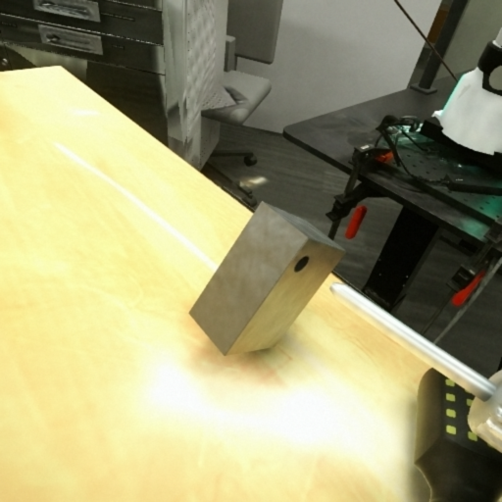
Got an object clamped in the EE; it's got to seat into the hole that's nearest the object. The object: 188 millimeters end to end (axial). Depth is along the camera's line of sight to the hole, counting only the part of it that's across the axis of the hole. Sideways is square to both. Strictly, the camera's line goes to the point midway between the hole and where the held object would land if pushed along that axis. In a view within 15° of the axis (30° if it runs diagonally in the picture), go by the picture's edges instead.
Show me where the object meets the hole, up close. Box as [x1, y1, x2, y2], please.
[280, 210, 450, 380]
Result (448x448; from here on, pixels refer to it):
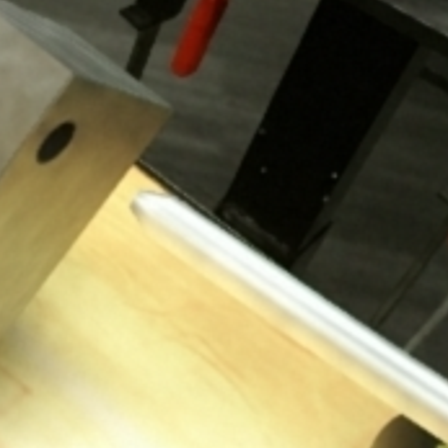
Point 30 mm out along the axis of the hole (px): (219, 279)

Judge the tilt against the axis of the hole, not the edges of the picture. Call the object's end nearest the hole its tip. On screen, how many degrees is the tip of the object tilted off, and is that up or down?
5°, down

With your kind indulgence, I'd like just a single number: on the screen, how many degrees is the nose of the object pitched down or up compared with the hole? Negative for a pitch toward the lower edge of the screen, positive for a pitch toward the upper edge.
-5°

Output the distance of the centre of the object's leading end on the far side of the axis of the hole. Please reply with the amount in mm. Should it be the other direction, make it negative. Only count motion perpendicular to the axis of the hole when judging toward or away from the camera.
-3.1
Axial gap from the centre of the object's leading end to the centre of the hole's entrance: 15.4 mm
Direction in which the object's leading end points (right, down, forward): [-0.75, -0.55, 0.36]
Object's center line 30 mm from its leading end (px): (336, 338)
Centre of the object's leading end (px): (135, 197)
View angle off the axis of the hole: 67 deg
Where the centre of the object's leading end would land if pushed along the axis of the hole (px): (54, 130)

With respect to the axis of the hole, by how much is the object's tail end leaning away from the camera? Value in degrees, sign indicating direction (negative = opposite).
10

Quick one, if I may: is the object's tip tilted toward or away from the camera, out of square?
Toward
